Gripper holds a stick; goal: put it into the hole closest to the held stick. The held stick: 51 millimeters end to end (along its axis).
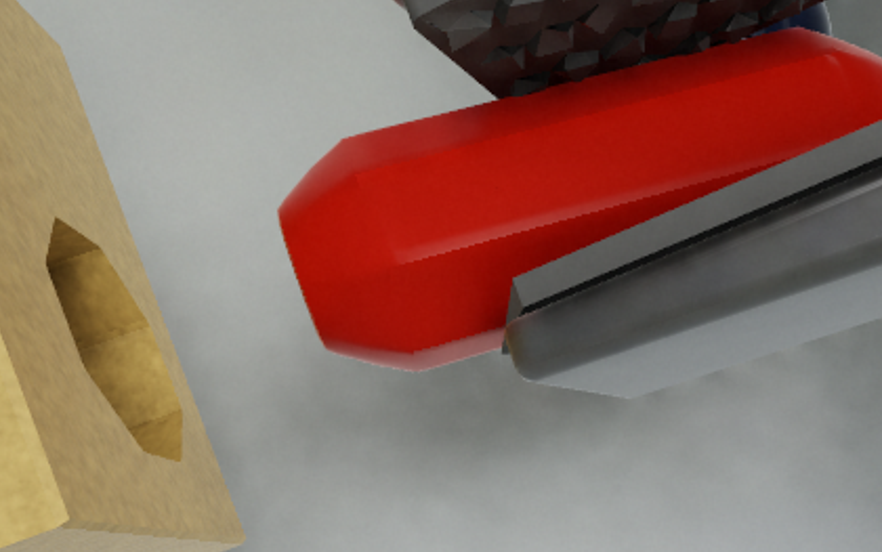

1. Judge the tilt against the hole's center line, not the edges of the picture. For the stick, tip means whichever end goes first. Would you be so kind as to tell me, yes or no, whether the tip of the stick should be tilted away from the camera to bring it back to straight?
Yes
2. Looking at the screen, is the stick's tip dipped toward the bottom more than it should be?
No
